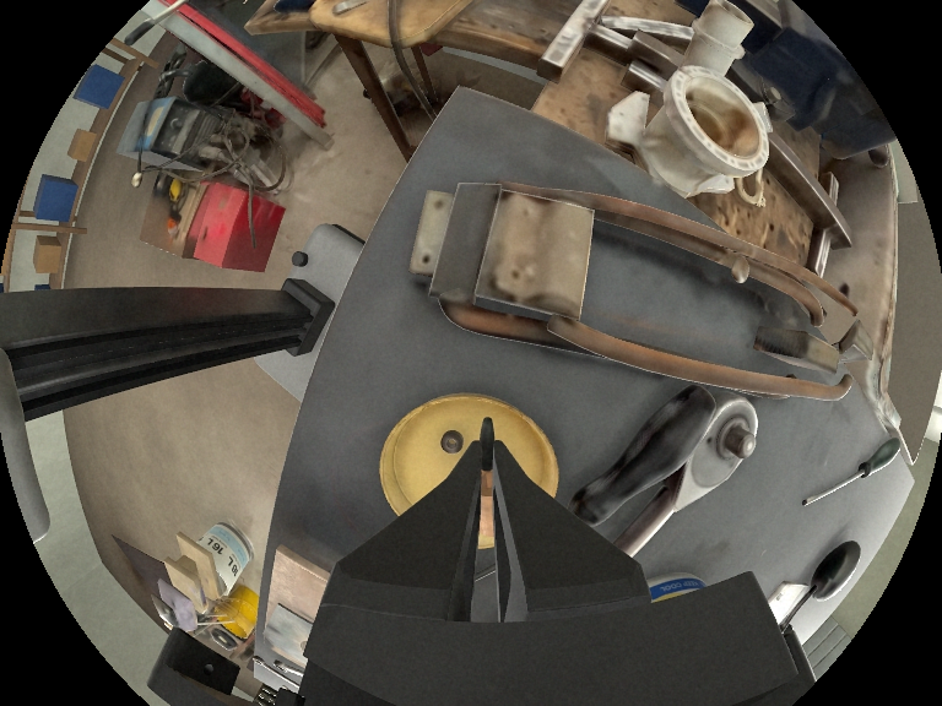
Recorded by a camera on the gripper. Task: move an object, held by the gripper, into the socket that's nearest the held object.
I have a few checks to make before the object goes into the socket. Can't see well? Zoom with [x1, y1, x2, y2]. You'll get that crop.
[430, 370, 560, 500]
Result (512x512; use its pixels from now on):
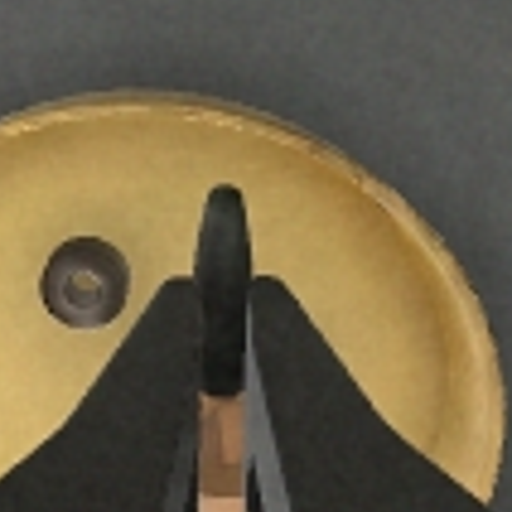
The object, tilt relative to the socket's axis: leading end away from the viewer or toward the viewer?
Away
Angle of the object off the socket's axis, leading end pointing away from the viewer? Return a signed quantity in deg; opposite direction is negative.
8.7
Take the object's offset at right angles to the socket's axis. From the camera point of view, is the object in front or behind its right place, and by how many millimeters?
In front, 3.1 mm
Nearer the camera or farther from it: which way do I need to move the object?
Farther from it.
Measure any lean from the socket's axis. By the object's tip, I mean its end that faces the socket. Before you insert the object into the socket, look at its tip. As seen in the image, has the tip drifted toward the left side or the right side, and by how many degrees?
The left side, 4.9 degrees
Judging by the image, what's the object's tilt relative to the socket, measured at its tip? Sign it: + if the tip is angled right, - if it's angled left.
-4.9°
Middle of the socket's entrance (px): [235, 433]
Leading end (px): [222, 382]
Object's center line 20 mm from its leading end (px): [223, 227]
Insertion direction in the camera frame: [0.12, 0.92, 0.36]
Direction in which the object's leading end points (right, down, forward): [0.03, 0.87, 0.50]
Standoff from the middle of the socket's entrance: 9.9 mm
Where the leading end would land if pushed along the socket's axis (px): [231, 455]
